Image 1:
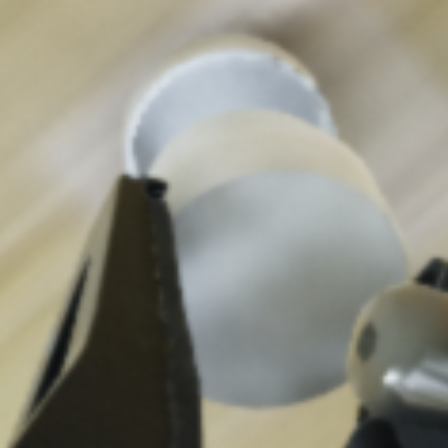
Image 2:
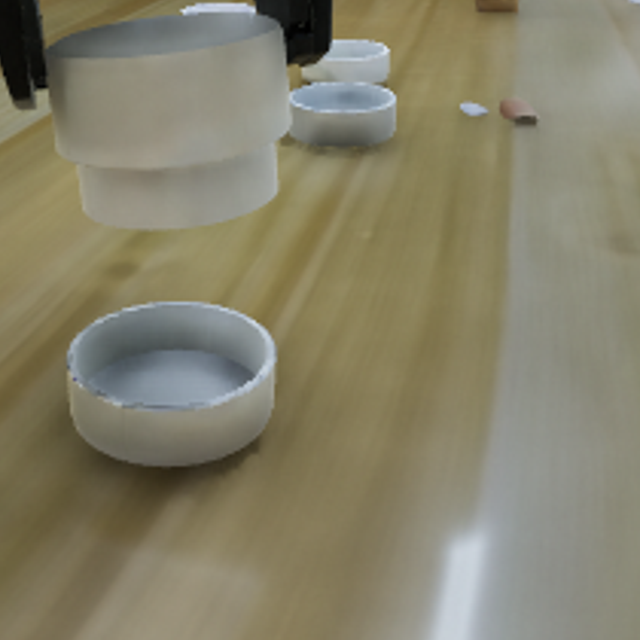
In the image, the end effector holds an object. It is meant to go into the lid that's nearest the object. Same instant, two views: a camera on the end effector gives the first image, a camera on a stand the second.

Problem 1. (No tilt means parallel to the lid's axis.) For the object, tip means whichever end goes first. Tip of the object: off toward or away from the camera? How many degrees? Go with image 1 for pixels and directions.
Toward, 5°
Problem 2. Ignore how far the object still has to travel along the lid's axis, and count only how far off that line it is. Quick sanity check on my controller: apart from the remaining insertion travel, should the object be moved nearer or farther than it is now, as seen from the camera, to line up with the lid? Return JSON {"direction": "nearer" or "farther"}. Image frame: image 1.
{"direction": "farther"}
